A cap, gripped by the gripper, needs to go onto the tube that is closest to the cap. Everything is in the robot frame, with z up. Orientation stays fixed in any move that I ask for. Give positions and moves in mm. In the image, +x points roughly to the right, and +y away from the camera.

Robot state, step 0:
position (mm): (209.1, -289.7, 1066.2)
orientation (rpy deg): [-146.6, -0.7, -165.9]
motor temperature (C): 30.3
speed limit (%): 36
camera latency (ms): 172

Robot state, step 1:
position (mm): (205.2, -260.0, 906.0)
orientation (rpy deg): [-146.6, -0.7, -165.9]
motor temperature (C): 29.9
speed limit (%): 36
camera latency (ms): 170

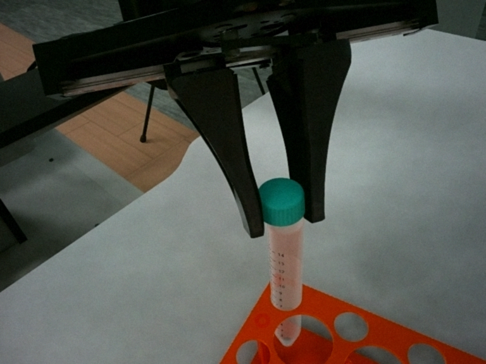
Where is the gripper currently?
(205.2, -260.0, 906.0)
